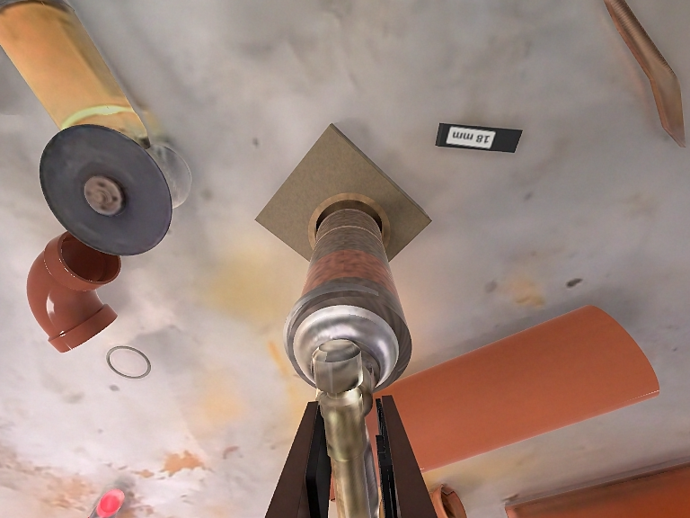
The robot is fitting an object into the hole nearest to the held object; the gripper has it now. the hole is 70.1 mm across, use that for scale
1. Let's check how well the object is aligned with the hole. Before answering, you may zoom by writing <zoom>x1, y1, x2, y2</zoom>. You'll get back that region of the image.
<zoom>210, 180, 510, 480</zoom>
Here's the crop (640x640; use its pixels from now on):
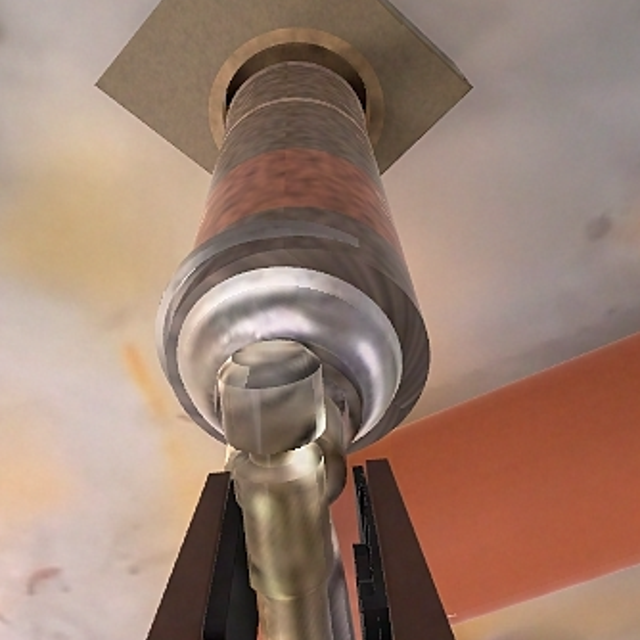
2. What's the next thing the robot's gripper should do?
Tilt the object's tail end 2 deg away from the camera, pivoting on its leading end. Move the object 6 mm toward the camera. Then guide it straight in.
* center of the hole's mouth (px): [296, 115]
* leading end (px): [295, 128]
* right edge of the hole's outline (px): [370, 114]
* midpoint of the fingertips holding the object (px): [304, 534]
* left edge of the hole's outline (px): [222, 115]
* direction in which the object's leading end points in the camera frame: [0.01, -0.39, 0.92]
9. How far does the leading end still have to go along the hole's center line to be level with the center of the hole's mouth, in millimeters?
Can't tell exactly from this far: about 0 to 11 mm. A closer look would settle it.
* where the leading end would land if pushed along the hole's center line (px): [295, 127]
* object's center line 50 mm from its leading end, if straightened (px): [295, 174]
